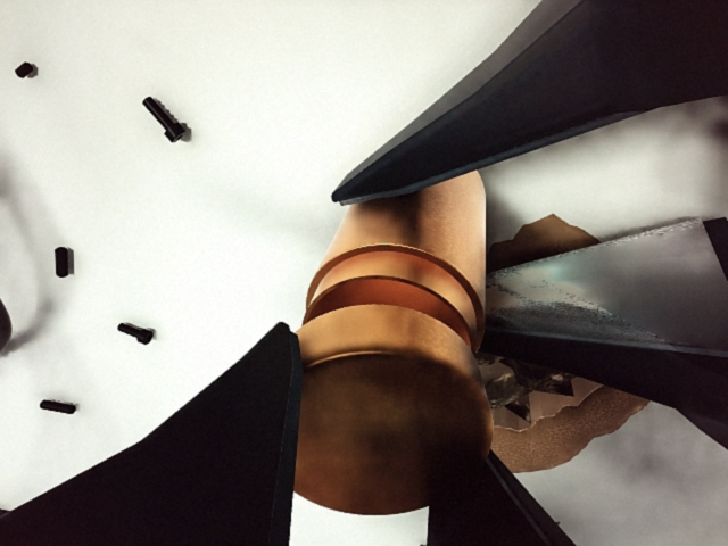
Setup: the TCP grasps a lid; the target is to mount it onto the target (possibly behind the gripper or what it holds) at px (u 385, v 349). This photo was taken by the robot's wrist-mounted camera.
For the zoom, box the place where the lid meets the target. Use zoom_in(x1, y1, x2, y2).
zoom_in(210, 180, 540, 510)
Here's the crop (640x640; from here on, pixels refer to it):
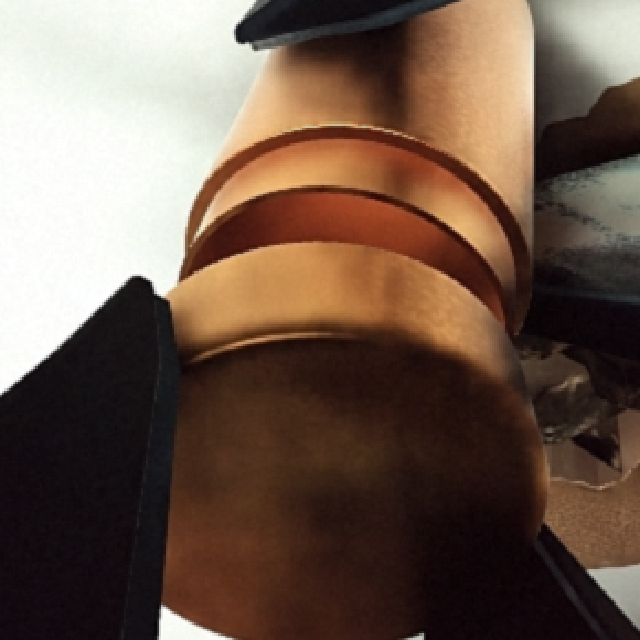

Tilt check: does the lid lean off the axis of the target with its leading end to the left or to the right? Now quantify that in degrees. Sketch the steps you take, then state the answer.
Leading end at [318, 412]
10 mm back along its center line: [319, 508]
If it were straight, that would be at [293, 512]
The difference has a component of 24.0 px to the right
At about 13.8 px/mm, that's 24.0 / 13.8 = 1.7 mm
Its back end leans asin(1.7 / 10) = 10° that way, so its leading end points to the left
Final answer: Left, 10°

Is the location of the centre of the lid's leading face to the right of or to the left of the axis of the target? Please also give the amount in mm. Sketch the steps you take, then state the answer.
Leading end at [318, 412], target at [340, 328]
Gap along the axis ≈ 10.0 mm
Pushed straight on, it lands at [338, 331]
Its miss has a component of 1.4 px to the left
Scale that way ≈ 11.23 px/mm
Offset = 1.4 / 11.23 = 0.1 mm
Final answer: Left, 0.1 mm

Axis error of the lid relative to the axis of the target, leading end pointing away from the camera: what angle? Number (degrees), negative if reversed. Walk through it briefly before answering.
If it were straight, the lid would be seen about 47° from end-on
It's seen about 42° from end-on
Its back end leans 47 - 42 = 5° nearer to the camera, so its leading end points further from the camera
Final answer: 5
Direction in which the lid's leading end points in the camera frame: [0.01, -0.49, 0.87]
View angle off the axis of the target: 42°
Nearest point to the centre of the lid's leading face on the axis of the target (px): [320, 410]
